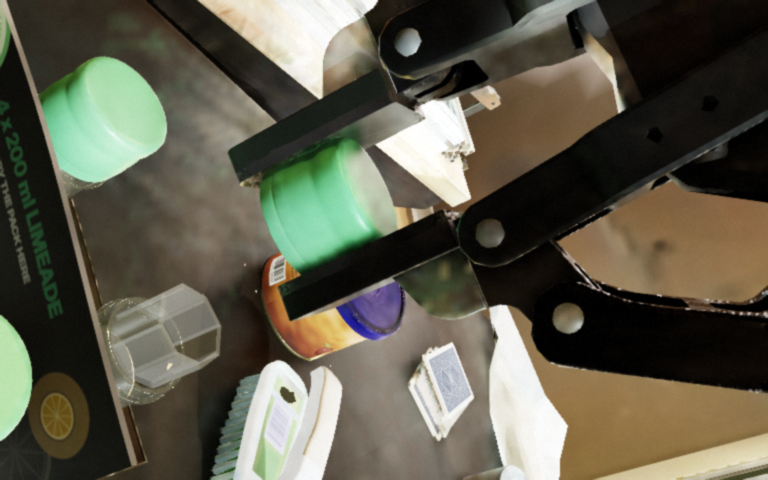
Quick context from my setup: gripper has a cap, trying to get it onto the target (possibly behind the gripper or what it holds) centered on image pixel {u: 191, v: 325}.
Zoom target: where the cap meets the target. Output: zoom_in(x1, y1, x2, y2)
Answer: zoom_in(10, 80, 390, 460)
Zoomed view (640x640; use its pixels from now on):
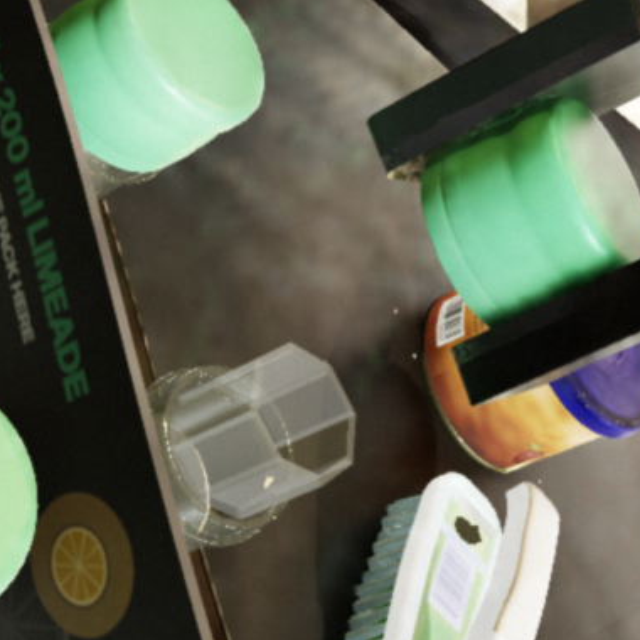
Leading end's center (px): (479,244)
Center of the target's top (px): (305,412)
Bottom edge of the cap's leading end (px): (522,336)
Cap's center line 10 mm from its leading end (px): (547,212)
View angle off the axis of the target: 50.9 degrees
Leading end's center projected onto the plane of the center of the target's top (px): (279,341)
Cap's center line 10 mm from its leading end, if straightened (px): (545,213)
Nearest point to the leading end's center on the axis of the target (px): (510,321)

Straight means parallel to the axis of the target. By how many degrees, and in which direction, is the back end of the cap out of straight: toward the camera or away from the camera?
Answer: 4.1°, away from the camera

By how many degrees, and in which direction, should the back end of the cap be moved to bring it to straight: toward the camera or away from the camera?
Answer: 4.1°, toward the camera
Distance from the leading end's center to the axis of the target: 10 mm
